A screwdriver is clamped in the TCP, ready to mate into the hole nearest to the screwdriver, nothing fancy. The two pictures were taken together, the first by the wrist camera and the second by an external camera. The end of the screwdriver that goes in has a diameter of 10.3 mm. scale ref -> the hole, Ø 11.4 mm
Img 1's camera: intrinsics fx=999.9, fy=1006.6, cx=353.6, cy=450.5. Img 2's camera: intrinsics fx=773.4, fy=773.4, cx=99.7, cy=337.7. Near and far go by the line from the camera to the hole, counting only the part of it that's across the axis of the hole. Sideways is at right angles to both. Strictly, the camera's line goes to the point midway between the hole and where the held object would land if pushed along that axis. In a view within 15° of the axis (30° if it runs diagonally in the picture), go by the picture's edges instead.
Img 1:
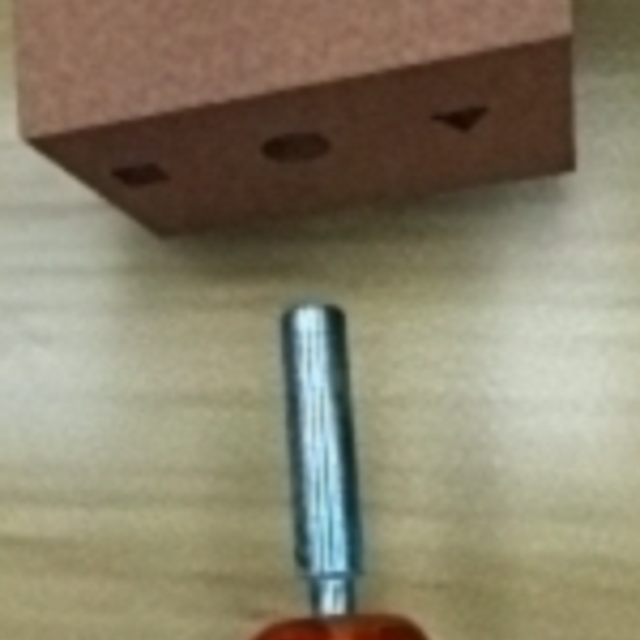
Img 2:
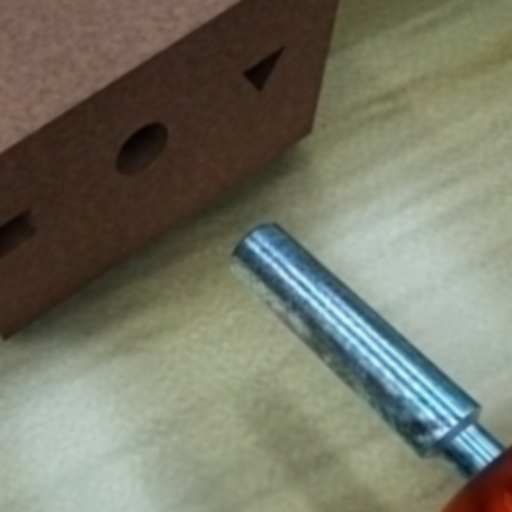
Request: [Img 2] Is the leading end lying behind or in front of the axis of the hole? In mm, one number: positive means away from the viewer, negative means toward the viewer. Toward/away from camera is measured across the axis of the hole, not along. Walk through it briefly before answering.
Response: Img 2: leading end at [253, 247], hole at [142, 150]
Img 1: leading end at [312, 314], hole at [296, 147]
Let g be the gap along the axis, d the offset away from img 2's camera, and s the offset to the right in img 2
s ≈ 2.2 mm
In img 2 it looks 23.0 mm out along the axis: 0.85 g + 0.52 d = 23.0
In img 1 it looks 0.4 mm across the axis (right is positive): 0.6 d + 0.8 s = 0.4
Solving: g = 28.4 mm, d = -2.3 mm
Answer: -2.3
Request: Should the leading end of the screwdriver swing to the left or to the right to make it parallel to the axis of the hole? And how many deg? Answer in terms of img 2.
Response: Right, 3 degrees
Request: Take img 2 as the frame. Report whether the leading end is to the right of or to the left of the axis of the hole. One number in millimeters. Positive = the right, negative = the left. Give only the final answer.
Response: +2.2
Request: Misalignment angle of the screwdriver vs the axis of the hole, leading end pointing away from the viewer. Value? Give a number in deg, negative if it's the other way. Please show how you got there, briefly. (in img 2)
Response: If it were straight, the screwdriver would be seen about 69° from end-on
It's seen about 65° from end-on
Its tail end leans 69 - 65 = 4° toward the viewer, so its leading end points away from the viewer
Answer: +4
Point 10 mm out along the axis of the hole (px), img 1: [301, 208]
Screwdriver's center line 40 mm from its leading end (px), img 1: [331, 574]
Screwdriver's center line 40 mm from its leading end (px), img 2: [451, 433]
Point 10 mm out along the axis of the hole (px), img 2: [176, 186]
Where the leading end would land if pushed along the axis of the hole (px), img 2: [146, 136]
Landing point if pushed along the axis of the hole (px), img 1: [298, 139]
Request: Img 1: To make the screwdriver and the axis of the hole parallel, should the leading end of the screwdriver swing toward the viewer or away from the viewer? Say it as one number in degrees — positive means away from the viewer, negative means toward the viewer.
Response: -5
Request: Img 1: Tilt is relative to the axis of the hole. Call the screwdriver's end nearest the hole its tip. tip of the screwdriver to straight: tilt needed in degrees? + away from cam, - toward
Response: -5°
